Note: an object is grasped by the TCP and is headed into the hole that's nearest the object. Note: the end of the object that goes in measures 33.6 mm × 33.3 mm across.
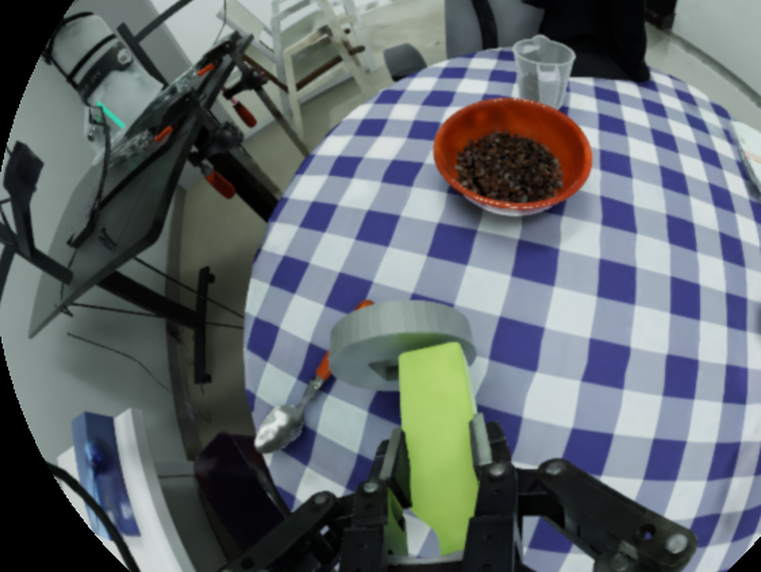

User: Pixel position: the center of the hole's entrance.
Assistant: (403, 368)
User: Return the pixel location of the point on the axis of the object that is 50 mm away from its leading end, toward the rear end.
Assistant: (445, 446)
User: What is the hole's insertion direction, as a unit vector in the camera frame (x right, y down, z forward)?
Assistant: [-0.14, -0.72, 0.68]
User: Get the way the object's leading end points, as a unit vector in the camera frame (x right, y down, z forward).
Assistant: [-0.09, -0.66, 0.75]
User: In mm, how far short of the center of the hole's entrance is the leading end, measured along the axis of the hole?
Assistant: 4.1 mm
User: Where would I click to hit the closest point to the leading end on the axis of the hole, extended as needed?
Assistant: (404, 374)
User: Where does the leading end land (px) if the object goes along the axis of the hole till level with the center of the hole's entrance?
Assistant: (433, 352)
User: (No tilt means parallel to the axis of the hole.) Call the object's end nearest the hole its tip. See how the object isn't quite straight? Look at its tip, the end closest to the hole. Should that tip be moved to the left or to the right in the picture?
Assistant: Left
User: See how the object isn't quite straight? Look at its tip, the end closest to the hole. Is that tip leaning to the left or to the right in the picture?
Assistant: Right
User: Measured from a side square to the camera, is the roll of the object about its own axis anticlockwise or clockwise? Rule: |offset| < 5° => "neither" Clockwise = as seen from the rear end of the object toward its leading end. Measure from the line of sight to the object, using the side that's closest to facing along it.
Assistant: anticlockwise
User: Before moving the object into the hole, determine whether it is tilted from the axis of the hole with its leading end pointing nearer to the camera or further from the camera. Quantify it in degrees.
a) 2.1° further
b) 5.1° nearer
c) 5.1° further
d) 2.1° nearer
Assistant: c
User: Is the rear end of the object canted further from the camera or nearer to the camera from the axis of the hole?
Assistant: nearer
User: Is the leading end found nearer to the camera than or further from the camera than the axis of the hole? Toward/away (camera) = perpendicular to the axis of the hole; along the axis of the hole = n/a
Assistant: nearer
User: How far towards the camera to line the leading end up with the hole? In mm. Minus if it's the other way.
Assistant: -17.8
